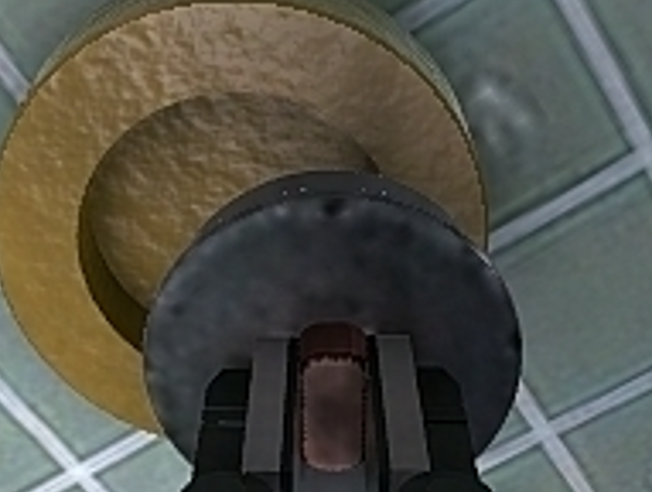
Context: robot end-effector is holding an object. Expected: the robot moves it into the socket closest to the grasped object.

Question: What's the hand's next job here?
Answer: Shift the object 16.8 mm left and 0.7 mm to the far side. Then push it straight in.
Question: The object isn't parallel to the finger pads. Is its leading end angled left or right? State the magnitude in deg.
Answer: 0°
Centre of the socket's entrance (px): (238, 249)
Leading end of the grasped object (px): (329, 318)
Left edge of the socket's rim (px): (77, 246)
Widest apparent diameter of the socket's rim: 323 px
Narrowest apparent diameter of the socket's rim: 290 px
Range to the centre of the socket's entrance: 23.2 cm
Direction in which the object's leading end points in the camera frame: [0.02, -0.54, 0.84]
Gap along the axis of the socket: 27.3 mm
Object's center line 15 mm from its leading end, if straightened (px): (331, 364)
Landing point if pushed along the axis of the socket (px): (326, 247)
